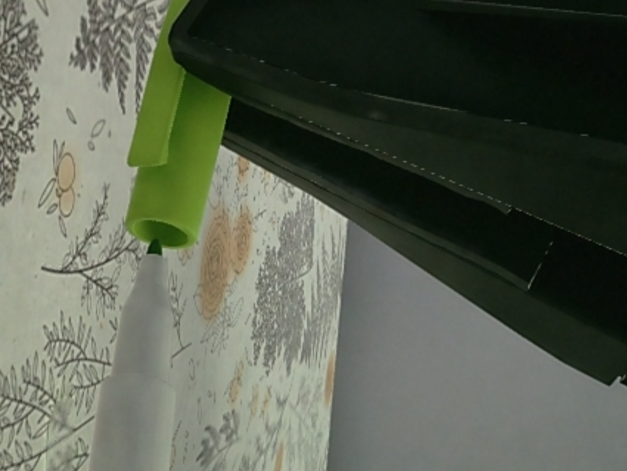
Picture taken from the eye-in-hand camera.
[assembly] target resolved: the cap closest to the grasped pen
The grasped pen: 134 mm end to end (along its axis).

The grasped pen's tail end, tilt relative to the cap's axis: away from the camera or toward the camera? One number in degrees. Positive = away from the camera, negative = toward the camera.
-10

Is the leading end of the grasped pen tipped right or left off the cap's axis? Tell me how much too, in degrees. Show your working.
Leading end at x=156, y=238
30 mm back along its center line: x=132, y=436
If it were straight, that would be at x=105, y=442
The difference has a component of 24.6 px right
At about 7.64 px/mm, that's 24.6 / 7.64 = 3.2 mm
Its tail end leans asin(3.2 / 30) = 6° that way, so its leading end points left
Answer: 6° left

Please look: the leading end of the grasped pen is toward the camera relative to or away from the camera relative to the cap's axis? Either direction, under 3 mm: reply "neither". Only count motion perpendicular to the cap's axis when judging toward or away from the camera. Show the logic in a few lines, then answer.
Leading end at x=156, y=238, cap at x=160, y=233
Gap along the axis ≈ 1.6 mm
Pushed straight in, it lands at x=158, y=228
Its miss has a component of 3.8 px toward the camera
Scale that way ≈ 2.55 px/mm
Offset = 3.8 / 2.55 = 1.5 mm
Answer: neither
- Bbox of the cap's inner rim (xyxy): [133, 220, 188, 245]
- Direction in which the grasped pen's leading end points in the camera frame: [0.08, -0.82, 0.57]
